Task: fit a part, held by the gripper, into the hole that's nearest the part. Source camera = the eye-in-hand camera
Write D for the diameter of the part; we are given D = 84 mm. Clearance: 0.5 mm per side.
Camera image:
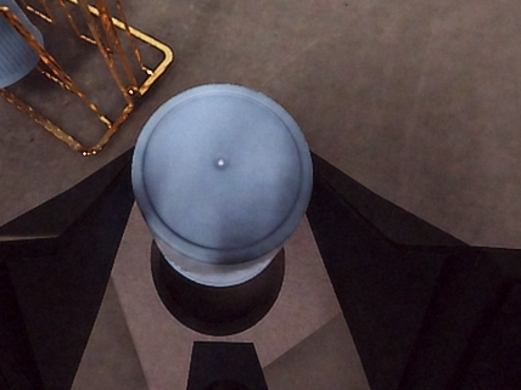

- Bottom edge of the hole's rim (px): (219, 336)
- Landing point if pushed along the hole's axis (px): (217, 210)
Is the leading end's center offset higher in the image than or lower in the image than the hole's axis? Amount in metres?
0.0252 m higher
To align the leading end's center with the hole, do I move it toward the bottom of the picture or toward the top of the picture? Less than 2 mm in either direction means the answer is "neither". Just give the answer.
Down
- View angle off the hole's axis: 0.9 degrees
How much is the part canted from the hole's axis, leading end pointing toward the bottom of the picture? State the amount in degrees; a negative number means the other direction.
-0.7
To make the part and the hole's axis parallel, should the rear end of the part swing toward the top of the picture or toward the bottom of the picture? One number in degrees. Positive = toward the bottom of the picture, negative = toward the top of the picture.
-0.7
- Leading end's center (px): (217, 207)
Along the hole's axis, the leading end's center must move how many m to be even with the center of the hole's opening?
Can't tell exactly when looking along the axis: about 0.0070 to 0.0300 m. A side view would settle it.
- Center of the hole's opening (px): (217, 252)
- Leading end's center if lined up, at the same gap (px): (217, 252)
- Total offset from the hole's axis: 0.0252 m
